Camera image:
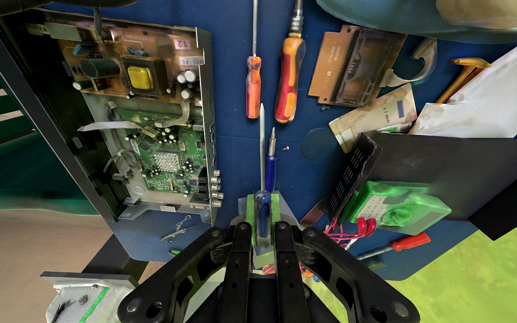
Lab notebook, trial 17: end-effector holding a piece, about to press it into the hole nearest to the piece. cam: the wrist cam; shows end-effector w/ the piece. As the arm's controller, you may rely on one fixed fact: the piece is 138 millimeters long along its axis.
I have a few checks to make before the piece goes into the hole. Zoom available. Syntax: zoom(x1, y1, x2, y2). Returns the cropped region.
zoom(230, 170, 330, 270)
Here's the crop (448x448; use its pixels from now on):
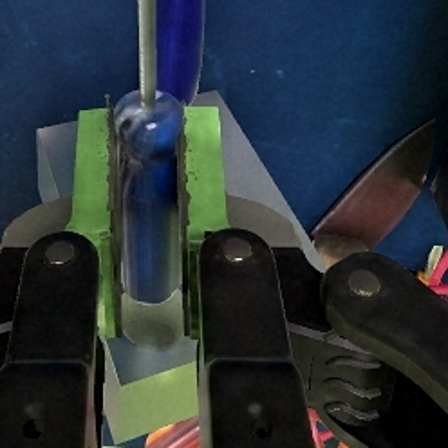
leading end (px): (150, 281)
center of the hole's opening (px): (152, 312)
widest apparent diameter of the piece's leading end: 57 px
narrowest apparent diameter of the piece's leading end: 51 px
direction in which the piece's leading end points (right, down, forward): [0.02, 0.84, 0.55]
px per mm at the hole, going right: 3.8
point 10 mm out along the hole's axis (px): (155, 290)
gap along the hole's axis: 18 mm
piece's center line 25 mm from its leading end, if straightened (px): (158, 218)
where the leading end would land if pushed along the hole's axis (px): (145, 322)

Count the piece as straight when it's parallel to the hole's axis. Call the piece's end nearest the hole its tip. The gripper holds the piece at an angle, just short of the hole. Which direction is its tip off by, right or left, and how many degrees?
Right, 4.5 degrees

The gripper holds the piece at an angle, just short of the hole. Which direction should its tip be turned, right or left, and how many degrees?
Left, 4.5 degrees

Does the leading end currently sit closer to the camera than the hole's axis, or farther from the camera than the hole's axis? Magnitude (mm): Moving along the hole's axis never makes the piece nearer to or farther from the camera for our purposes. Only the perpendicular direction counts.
3 mm closer

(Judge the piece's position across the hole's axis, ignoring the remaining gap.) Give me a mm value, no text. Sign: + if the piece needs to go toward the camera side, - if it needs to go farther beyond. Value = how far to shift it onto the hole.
-3
